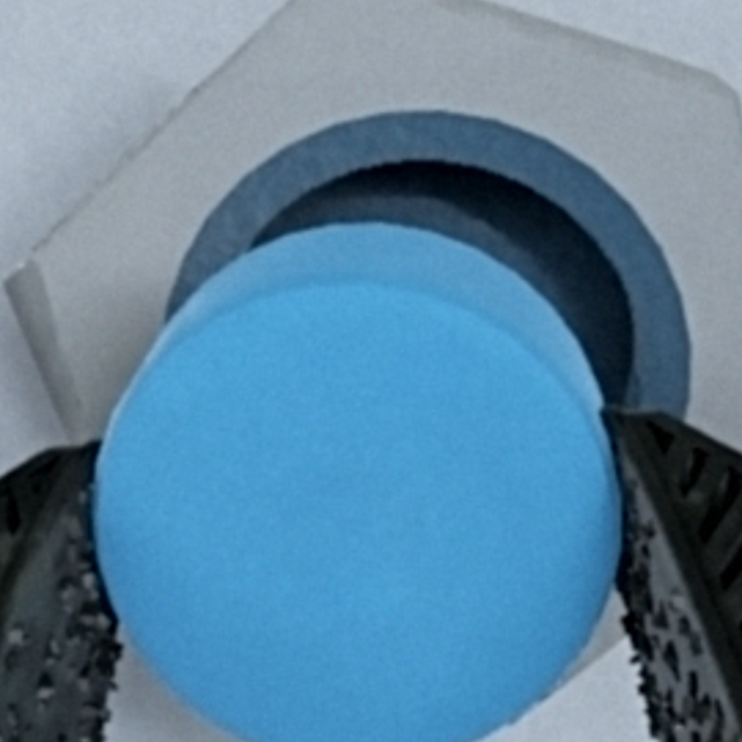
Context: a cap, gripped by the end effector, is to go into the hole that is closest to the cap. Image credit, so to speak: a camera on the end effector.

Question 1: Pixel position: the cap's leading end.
[367, 461]
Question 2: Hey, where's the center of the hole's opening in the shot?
[424, 376]
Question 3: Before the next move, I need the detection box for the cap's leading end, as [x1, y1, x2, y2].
[132, 225, 607, 678]
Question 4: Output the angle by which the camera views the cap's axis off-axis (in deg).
18°
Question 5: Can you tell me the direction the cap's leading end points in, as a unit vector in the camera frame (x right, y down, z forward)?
[0.03, -0.16, 0.99]
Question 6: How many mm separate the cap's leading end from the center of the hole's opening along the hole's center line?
28.9 mm
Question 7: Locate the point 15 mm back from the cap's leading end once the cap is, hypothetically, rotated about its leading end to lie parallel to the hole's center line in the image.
[346, 551]
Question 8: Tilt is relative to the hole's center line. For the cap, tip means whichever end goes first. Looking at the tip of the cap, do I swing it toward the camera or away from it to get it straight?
Toward
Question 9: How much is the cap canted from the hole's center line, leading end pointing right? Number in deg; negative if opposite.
-1
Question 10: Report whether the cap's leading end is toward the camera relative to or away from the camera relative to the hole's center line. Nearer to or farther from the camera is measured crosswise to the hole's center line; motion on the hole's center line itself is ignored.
Toward
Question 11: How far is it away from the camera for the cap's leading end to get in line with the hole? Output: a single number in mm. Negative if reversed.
2.6
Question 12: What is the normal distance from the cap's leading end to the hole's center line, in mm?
4.0 mm
